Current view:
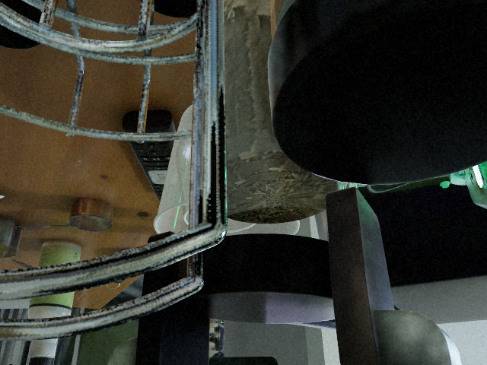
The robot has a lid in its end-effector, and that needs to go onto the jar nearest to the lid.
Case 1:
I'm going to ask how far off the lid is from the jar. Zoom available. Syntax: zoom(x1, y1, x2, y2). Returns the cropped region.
zoom(140, 90, 380, 330)
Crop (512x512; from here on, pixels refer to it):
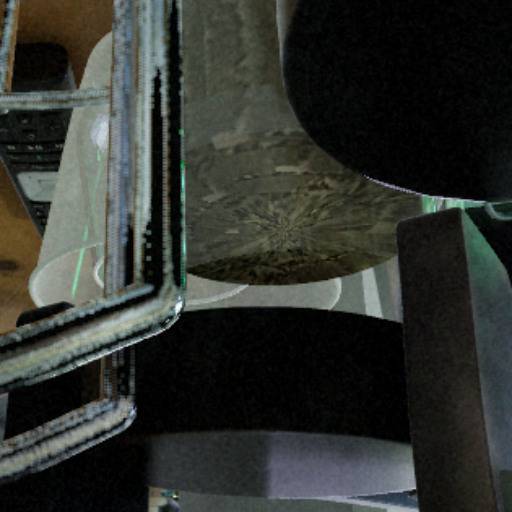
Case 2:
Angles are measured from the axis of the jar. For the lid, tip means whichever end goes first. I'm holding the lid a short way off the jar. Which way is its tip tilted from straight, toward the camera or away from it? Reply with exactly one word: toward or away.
toward
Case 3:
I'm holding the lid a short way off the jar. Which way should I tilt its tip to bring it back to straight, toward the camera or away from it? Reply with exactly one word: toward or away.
away
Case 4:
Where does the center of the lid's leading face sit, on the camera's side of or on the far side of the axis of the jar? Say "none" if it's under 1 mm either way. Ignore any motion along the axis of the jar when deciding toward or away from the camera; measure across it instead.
far side
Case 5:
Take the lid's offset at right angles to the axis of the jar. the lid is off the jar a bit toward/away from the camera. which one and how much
away, 1.7 mm
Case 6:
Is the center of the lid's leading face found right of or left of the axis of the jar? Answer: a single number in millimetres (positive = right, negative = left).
-2.7
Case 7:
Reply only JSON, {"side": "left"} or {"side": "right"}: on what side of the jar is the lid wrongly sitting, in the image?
{"side": "left"}
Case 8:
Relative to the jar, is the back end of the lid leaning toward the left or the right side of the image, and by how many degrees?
Toward the left side, 3 degrees
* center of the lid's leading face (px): (270, 367)
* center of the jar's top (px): (283, 230)
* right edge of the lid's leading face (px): (457, 368)
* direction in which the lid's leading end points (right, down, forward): [0.03, -0.90, 0.44]
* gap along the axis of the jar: 17.7 mm
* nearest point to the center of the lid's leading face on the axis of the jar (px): (291, 361)
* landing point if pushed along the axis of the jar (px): (263, 237)
